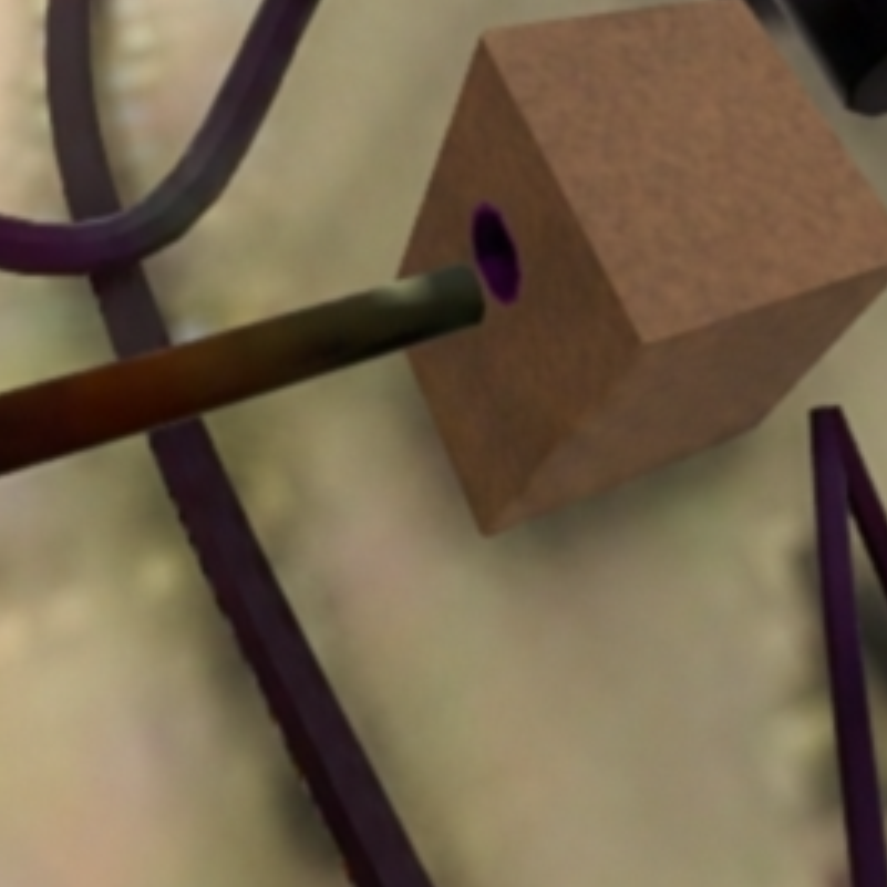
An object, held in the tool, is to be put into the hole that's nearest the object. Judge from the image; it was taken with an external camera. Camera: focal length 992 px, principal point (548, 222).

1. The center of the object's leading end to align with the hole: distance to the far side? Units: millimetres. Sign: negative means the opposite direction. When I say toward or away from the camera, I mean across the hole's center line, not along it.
5.8
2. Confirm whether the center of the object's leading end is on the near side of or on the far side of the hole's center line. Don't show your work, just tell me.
Near side
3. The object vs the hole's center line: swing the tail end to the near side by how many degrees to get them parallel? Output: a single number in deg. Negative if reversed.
0
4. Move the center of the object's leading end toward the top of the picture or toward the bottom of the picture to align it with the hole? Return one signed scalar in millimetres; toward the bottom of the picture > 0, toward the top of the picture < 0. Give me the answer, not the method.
-2.7
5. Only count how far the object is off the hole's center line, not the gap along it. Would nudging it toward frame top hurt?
No
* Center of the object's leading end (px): (472, 293)
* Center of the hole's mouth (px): (494, 254)
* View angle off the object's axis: 67°
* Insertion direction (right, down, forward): [0.86, -0.21, 0.46]
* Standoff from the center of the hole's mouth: 5.4 mm
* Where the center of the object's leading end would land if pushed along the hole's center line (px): (531, 277)
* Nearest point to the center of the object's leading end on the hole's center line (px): (438, 268)
